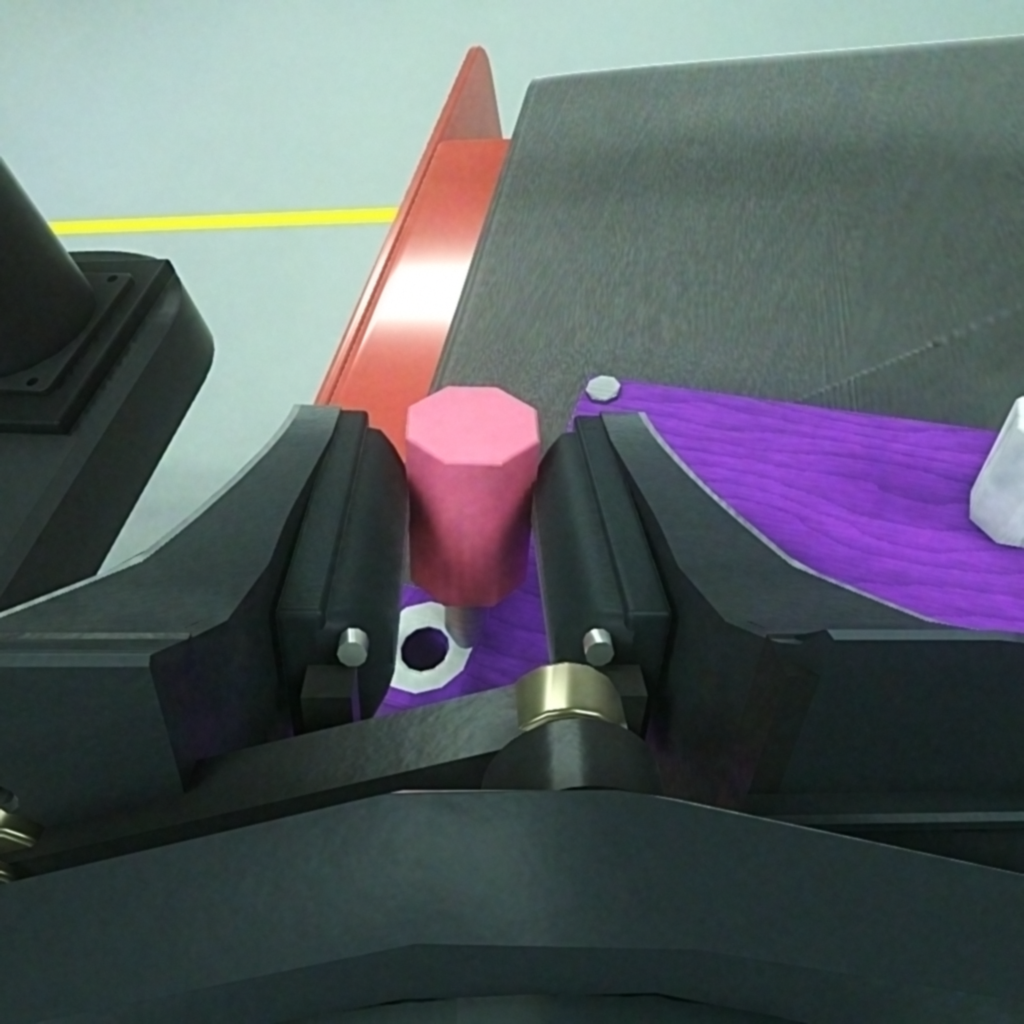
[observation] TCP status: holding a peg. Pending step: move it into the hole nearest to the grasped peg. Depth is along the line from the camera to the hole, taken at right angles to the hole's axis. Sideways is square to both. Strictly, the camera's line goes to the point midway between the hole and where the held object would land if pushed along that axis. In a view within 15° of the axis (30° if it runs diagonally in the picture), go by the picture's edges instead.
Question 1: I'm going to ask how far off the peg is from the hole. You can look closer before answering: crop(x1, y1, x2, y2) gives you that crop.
crop(350, 520, 580, 750)
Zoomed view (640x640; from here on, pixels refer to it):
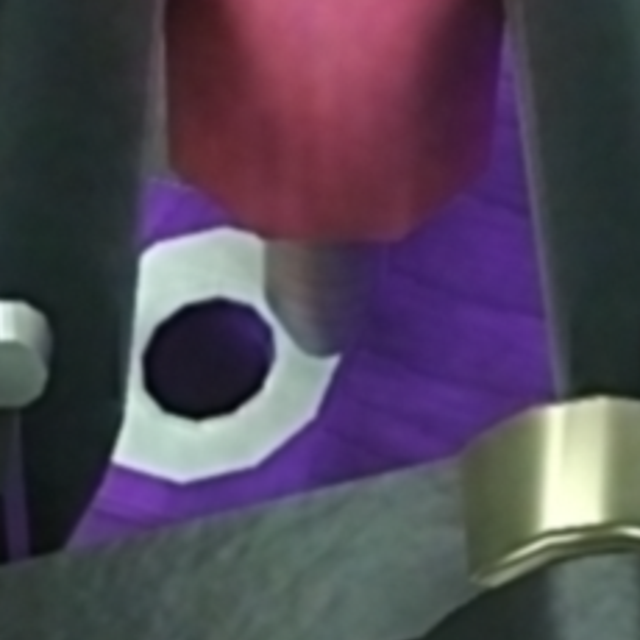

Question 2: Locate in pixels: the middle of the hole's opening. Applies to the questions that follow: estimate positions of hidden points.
[204, 350]

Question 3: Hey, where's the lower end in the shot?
[322, 335]

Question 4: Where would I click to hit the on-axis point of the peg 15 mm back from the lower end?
[327, 183]

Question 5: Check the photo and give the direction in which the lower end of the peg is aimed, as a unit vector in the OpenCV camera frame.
[-0.06, 0.74, 0.67]

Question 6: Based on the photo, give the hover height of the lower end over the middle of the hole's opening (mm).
5

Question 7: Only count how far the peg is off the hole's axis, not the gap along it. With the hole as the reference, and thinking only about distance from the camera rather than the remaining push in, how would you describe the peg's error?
Closer to the camera than the target

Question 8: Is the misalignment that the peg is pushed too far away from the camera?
No

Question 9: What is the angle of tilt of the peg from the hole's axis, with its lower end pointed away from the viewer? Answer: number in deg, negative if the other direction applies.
-5

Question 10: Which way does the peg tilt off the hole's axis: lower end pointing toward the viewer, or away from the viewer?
toward

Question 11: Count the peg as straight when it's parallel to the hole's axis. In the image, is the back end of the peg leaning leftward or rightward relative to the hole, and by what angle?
Rightward, 16°

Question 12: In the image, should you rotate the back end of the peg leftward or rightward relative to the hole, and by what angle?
Leftward, 16°
